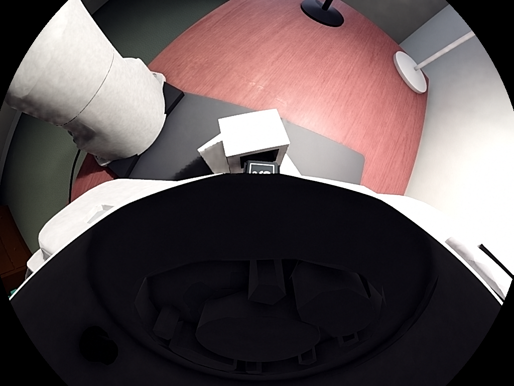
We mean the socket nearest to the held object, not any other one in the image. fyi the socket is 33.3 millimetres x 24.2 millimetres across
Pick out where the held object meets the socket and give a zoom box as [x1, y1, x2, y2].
[210, 120, 310, 220]
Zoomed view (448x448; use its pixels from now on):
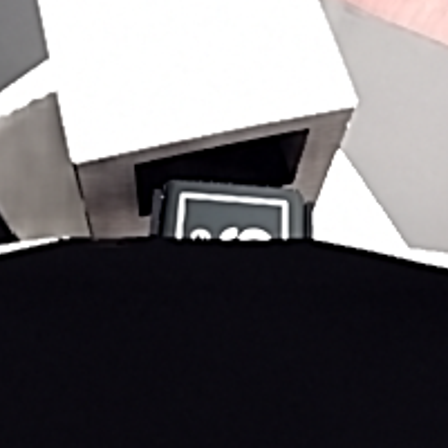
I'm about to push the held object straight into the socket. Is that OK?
No. Swing the held object's rear end 15 degrees to the right and 17 degrees away from the viewer, pivoting on its leading end. Roll it 2 degrees anticlockwise, as seen from its rear end. Then slide it straight in.
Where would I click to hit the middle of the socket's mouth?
(220, 174)
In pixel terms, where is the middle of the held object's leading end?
(231, 209)
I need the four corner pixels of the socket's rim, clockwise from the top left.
(134, 164), (310, 127), (293, 183), (139, 217)
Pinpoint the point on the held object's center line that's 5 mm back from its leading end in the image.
(230, 230)
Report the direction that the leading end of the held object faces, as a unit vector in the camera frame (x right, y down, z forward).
[0.05, -0.87, 0.50]
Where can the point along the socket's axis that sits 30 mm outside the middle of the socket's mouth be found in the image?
(261, 318)
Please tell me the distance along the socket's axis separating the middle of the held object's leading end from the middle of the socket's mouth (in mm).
8
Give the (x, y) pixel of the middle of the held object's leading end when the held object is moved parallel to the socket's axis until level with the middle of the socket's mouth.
(221, 174)
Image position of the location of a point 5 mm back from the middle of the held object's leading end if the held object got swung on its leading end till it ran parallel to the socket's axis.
(238, 233)
